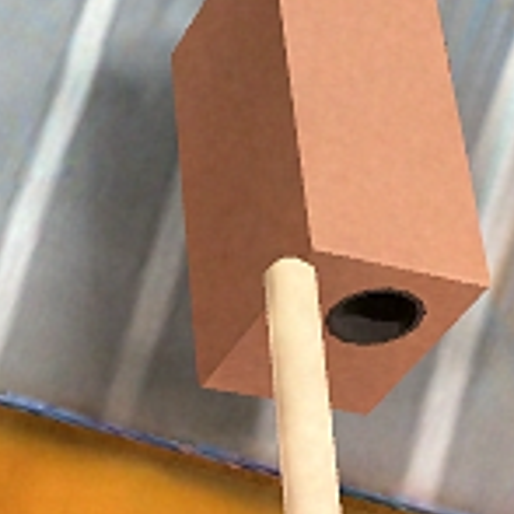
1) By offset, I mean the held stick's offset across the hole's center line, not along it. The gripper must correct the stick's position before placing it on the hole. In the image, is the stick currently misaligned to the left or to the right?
To the left
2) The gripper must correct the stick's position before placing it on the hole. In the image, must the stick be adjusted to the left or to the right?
To the right
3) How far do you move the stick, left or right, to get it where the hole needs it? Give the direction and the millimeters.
7.5 mm right
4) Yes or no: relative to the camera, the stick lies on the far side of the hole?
No
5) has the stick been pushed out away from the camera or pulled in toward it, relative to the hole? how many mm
pulled in toward the camera, 19.3 mm
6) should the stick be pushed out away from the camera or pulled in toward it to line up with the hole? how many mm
pushed out away from the camera, 19.3 mm
